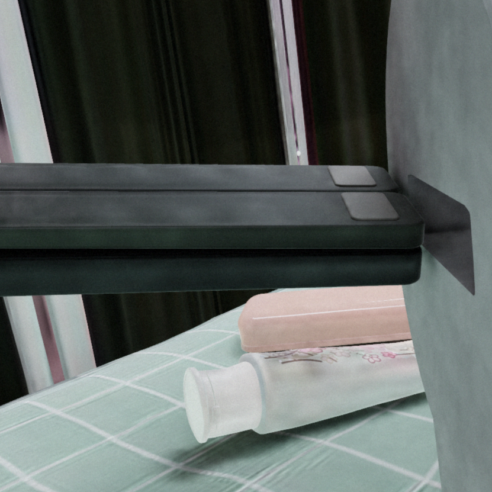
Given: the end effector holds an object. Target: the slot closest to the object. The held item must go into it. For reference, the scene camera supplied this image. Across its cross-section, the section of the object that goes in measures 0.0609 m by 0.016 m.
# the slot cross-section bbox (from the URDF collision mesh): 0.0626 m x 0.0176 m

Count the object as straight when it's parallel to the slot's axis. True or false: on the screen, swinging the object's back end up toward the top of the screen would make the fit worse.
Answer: True
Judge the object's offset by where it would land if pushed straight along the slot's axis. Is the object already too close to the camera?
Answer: No
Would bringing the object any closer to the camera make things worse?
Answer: No
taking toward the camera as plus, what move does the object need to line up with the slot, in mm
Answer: +30 mm
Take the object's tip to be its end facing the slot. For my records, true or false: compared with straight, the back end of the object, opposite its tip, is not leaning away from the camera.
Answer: True
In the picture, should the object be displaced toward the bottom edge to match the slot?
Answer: Yes
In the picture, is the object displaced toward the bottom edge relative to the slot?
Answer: No
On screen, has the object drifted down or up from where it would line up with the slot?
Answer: Up
